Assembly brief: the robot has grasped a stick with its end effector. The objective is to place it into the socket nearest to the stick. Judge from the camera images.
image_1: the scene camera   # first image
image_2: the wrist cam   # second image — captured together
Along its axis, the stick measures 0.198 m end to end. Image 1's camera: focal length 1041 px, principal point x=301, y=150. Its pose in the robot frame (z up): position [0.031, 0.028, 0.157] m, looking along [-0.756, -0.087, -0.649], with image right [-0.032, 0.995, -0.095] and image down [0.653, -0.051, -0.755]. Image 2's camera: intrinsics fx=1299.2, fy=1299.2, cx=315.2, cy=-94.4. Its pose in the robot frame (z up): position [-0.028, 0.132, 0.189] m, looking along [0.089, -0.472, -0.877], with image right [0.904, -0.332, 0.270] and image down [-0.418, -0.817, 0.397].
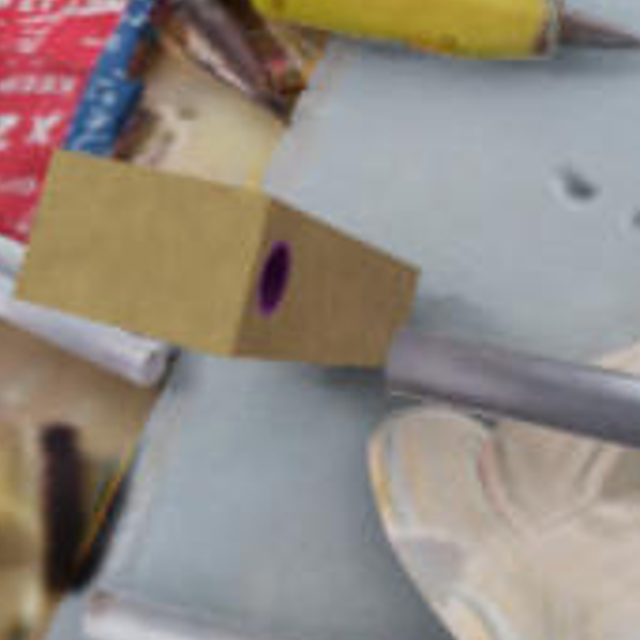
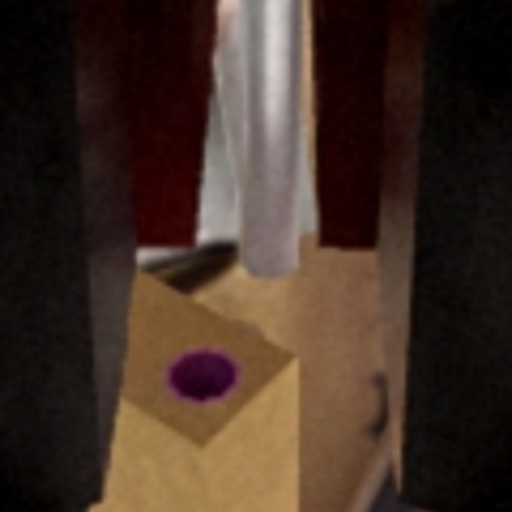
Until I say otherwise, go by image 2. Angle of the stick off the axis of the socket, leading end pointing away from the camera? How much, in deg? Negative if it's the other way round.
3

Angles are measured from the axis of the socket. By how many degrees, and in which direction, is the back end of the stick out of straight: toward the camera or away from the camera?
3°, toward the camera

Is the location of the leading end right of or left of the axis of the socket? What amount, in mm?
Right, 8 mm

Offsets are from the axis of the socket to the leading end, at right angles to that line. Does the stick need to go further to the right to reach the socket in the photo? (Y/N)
N

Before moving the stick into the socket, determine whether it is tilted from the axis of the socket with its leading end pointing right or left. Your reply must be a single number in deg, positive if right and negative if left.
-1
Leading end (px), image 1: x=394, y=358
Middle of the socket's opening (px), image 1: x=274, y=278
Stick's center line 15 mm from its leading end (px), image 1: x=538, y=390
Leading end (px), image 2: x=269, y=260
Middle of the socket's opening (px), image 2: x=203, y=375
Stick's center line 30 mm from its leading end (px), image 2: x=271, y=47
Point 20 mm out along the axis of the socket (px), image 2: x=198, y=245
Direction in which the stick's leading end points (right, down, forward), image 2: [-0.02, 0.89, 0.46]
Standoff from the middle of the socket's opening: 18 mm
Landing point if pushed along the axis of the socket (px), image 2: x=270, y=374
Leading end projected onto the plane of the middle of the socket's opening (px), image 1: x=243, y=318
